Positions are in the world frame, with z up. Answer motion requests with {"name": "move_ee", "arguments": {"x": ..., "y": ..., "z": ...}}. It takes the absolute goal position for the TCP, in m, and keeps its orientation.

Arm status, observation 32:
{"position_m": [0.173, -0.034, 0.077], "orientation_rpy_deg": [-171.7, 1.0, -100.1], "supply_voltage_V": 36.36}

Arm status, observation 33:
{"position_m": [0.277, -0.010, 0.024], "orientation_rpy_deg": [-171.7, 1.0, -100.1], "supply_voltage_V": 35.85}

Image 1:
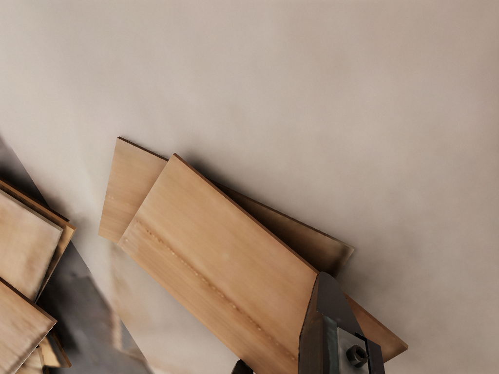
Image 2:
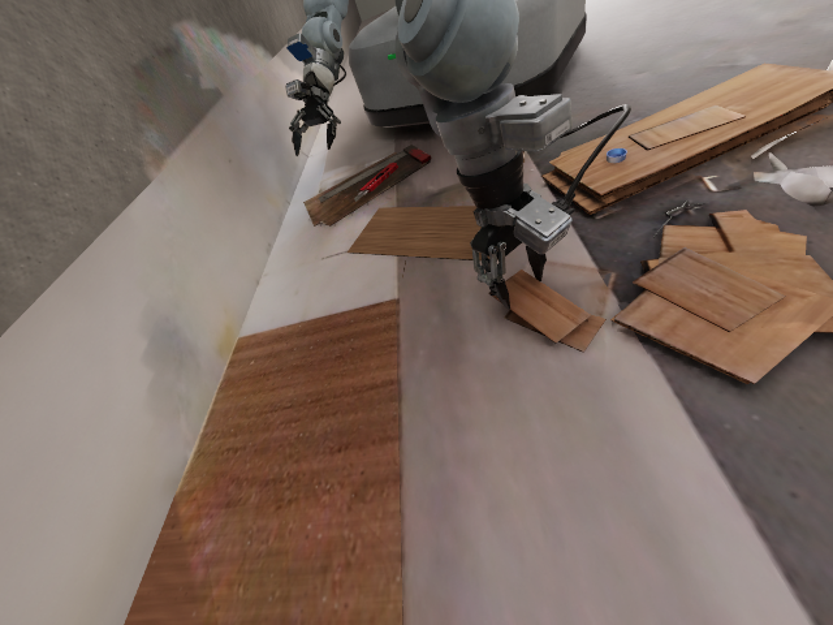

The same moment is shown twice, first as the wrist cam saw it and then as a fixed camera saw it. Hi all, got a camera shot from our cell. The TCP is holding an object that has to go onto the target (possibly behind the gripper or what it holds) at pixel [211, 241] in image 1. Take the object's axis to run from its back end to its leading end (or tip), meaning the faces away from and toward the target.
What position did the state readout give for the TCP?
[0.277, -0.010, 0.024]
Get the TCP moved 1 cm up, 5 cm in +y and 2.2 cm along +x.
{"name": "move_ee", "arguments": {"x": 0.299, "y": 0.040, "z": 0.034}}
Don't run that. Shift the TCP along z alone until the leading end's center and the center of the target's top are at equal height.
{"name": "move_ee", "arguments": {"x": 0.277, "y": -0.010, "z": 0.006}}
